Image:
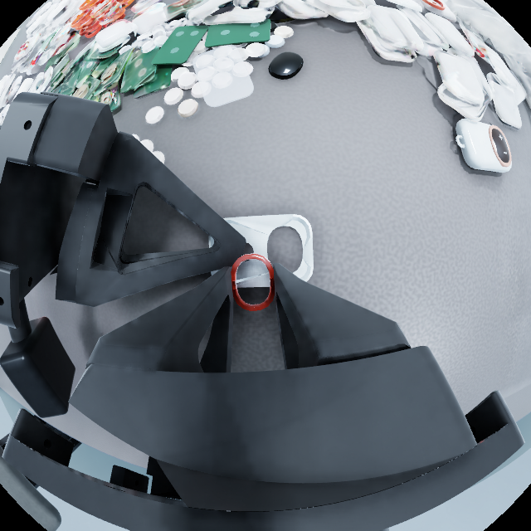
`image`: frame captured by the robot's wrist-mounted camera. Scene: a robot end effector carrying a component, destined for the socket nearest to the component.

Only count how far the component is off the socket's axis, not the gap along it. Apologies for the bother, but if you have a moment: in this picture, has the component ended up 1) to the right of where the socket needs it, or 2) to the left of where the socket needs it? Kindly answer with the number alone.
2
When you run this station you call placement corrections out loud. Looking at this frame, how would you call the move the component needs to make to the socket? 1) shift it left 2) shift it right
2
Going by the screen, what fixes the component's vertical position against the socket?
Bring it higher
